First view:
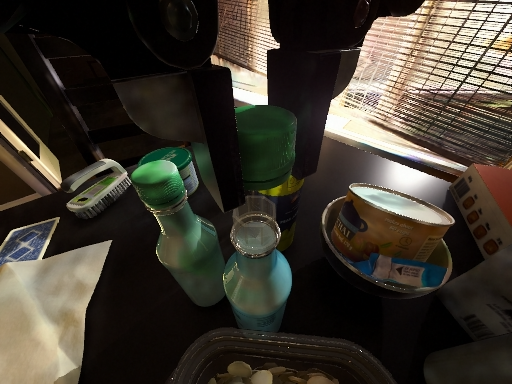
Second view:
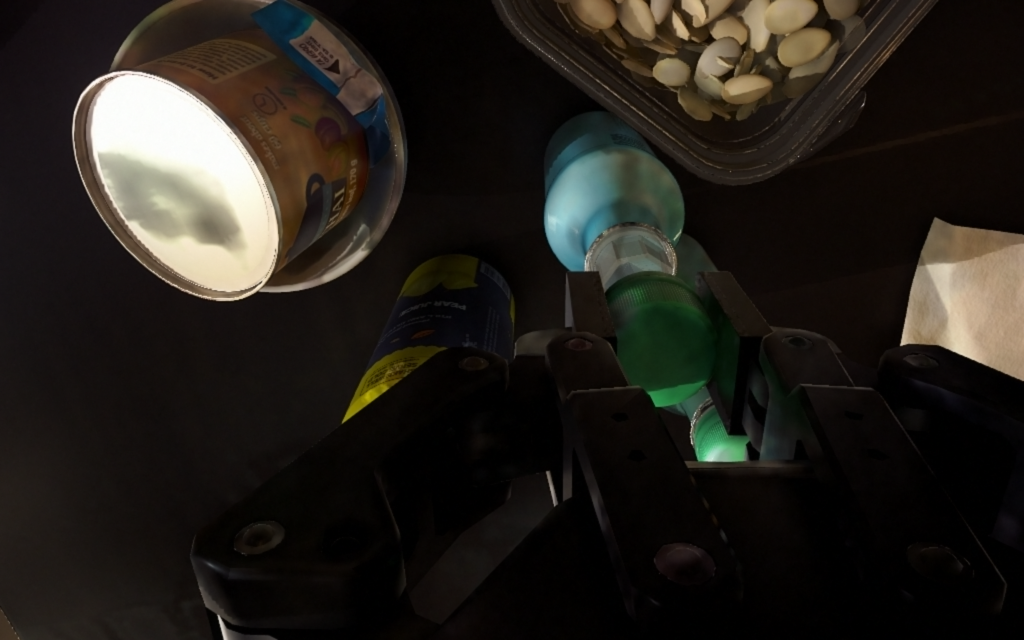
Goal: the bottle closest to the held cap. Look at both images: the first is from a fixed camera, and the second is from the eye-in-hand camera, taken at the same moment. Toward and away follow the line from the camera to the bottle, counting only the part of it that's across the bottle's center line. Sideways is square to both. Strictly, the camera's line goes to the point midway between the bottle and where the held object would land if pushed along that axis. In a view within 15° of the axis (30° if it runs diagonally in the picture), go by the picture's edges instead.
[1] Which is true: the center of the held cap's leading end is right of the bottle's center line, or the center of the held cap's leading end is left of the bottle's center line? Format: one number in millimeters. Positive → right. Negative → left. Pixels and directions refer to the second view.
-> -0.5
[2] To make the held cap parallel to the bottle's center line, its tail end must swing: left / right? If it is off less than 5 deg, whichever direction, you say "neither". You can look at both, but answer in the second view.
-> neither
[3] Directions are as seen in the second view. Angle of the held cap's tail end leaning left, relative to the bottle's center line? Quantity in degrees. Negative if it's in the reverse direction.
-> -1
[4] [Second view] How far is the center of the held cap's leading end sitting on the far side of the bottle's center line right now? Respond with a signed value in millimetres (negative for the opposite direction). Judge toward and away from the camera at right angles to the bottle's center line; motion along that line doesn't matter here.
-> -2.2
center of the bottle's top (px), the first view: (254, 209)
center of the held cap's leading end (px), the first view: (257, 169)
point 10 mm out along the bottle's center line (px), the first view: (253, 193)
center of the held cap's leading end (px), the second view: (646, 320)
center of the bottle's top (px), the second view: (638, 290)
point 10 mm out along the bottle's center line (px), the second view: (643, 305)
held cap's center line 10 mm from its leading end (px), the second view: (653, 339)
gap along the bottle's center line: 23.3 mm
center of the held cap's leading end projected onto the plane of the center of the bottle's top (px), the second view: (634, 283)
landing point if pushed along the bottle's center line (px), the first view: (258, 211)
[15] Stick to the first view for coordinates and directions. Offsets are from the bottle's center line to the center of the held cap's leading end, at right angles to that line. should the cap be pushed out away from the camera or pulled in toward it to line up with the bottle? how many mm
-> pushed out away from the camera, 1.0 mm
